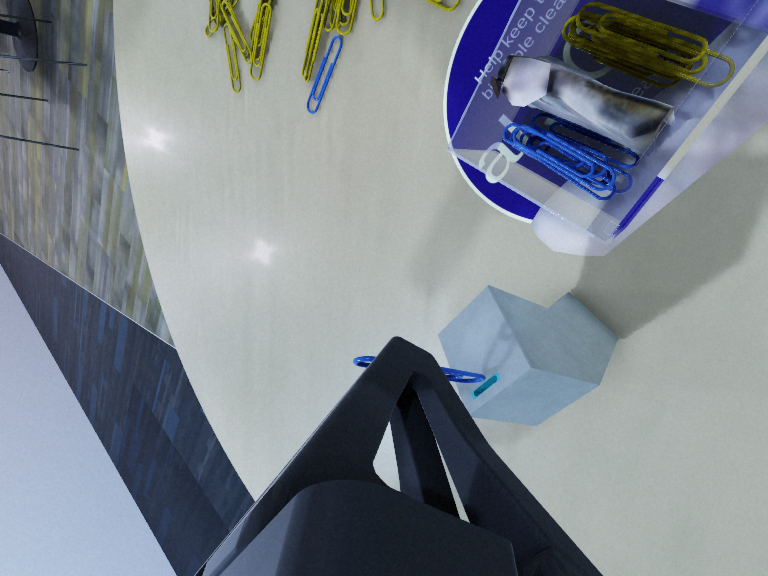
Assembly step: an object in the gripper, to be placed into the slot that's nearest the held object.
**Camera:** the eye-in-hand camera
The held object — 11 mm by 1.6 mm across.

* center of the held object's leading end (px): (480, 380)
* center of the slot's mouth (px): (485, 386)
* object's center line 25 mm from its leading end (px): (425, 370)
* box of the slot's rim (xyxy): [474, 375, 497, 396]
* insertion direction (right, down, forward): [0.82, 0.26, 0.51]
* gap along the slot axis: 2.0 mm
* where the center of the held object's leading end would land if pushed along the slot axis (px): (484, 380)
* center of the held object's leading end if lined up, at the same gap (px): (481, 385)

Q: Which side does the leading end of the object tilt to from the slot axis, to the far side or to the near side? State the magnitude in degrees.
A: far side, 0.6°

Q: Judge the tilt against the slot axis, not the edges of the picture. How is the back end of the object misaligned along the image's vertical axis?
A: Tilted down

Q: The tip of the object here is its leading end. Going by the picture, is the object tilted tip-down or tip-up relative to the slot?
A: tip-up

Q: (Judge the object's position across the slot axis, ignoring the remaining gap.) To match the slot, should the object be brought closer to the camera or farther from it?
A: Closer

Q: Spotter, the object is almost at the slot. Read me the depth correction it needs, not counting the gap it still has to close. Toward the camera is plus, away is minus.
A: +0.8 mm

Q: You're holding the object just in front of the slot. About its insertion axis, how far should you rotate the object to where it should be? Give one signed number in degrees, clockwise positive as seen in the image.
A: -23.5°

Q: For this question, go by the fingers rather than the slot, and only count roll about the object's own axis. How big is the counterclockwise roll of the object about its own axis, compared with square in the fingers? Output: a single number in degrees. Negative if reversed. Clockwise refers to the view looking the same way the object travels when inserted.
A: -27.0

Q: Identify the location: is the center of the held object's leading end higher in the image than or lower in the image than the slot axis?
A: higher
